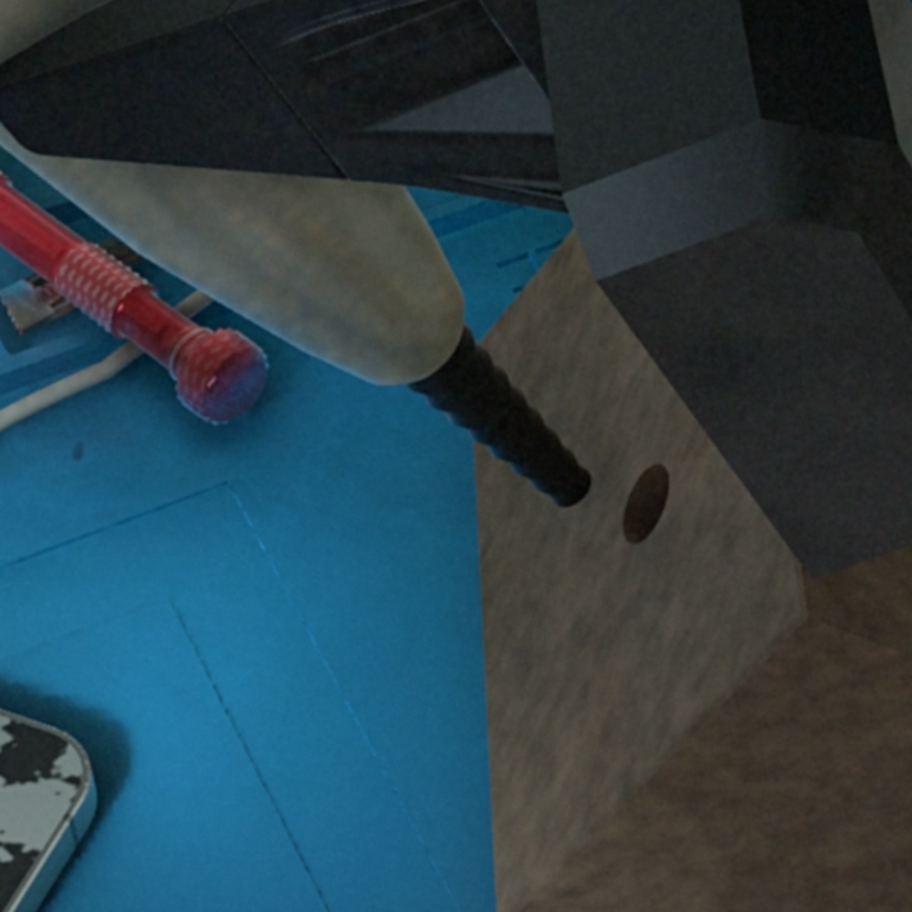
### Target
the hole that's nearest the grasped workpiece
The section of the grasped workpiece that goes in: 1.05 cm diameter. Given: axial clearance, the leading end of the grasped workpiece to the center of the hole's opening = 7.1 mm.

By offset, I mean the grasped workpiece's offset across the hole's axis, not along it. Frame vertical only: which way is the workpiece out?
Toward the bottom
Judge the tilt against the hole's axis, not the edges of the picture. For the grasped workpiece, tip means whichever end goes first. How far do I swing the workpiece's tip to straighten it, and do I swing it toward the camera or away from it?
22°, toward the camera
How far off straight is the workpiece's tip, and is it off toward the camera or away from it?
22°, away from the camera
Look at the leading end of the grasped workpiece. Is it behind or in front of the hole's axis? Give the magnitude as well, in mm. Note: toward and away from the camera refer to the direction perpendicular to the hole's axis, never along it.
9 mm behind
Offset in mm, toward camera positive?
-9 mm
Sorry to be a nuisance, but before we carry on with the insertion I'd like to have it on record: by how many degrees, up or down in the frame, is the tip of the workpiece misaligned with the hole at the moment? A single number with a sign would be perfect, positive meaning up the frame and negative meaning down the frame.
-16°
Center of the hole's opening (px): (645, 503)
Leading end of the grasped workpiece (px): (571, 487)
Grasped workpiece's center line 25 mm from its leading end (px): (473, 391)
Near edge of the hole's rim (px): (663, 510)
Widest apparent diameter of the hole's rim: 85 px
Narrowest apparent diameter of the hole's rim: 37 px
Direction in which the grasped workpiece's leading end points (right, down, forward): [0.49, 0.52, 0.70]
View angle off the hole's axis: 64°
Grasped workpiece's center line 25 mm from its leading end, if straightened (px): (410, 425)
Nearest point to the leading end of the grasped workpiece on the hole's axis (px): (600, 486)
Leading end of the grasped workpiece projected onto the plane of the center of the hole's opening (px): (615, 504)
